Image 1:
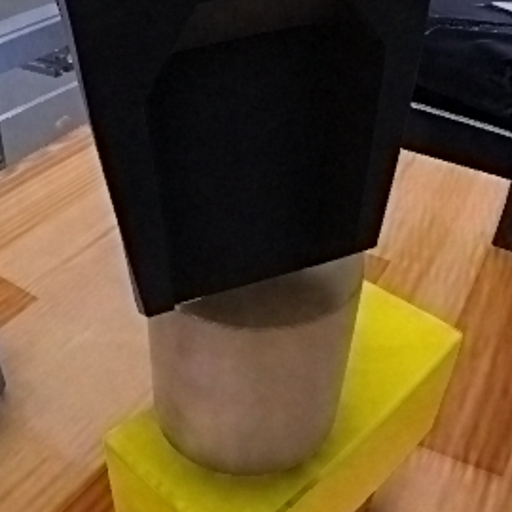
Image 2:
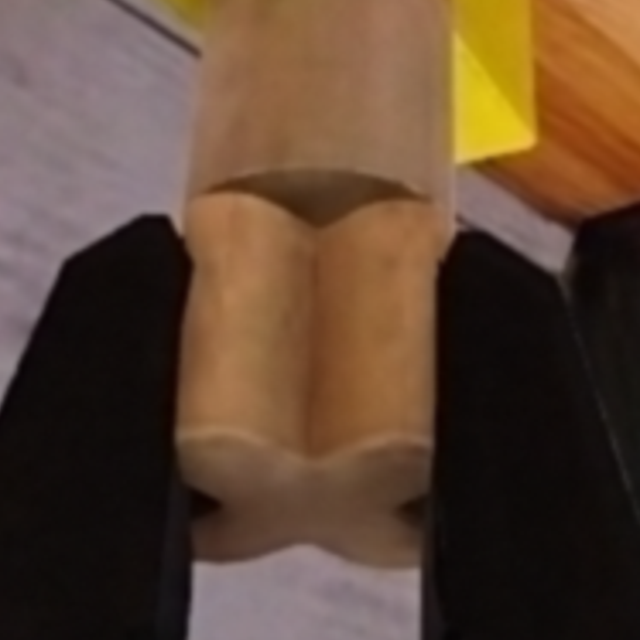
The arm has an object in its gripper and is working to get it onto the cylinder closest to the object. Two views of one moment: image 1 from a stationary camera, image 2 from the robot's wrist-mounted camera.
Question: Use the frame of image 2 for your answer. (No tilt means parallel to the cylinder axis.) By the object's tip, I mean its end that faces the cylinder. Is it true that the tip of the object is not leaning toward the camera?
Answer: Yes
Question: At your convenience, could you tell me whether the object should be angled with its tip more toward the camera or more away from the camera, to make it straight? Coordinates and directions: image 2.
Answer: Toward
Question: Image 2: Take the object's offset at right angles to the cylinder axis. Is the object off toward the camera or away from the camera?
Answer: toward the camera
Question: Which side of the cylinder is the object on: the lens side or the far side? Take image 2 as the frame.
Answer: the lens side
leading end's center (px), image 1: (232, 217)
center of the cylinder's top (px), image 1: (254, 252)
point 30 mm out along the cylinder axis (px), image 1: (264, 21)
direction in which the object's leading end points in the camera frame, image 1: [0.15, 0.86, 0.48]
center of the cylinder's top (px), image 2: (318, 235)
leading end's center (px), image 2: (315, 273)
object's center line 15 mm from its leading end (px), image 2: (309, 408)
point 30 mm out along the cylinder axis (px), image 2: (302, 523)
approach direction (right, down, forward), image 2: [0.03, -0.83, 0.56]
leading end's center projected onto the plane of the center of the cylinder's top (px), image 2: (318, 221)
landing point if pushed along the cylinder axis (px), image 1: (231, 257)
